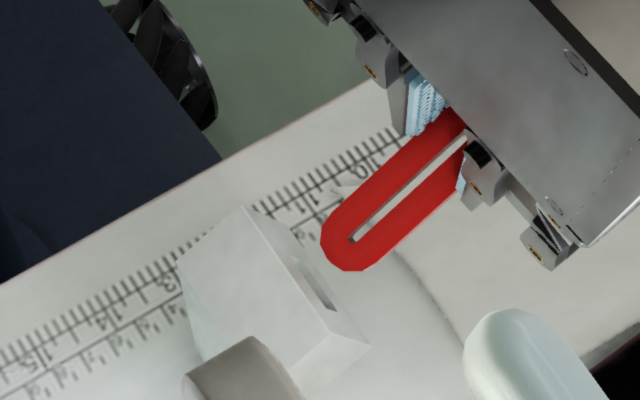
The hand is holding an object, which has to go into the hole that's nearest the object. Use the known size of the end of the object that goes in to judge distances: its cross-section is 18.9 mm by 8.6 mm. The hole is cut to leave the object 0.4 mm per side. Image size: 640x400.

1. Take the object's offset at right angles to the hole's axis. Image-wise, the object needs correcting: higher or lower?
Lower
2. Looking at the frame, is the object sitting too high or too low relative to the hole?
Too high
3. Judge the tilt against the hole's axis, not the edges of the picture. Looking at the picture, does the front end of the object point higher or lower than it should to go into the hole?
lower
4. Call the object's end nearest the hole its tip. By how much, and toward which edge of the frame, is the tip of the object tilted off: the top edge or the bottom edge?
1.8° toward the bottom edge
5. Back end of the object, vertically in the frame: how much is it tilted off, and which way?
1.8°, up
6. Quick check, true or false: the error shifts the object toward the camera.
False
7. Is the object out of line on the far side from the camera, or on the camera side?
On the far side from the camera, 3.8 mm.
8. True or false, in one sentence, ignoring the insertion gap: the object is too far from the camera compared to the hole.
True, it is too far from the camera.
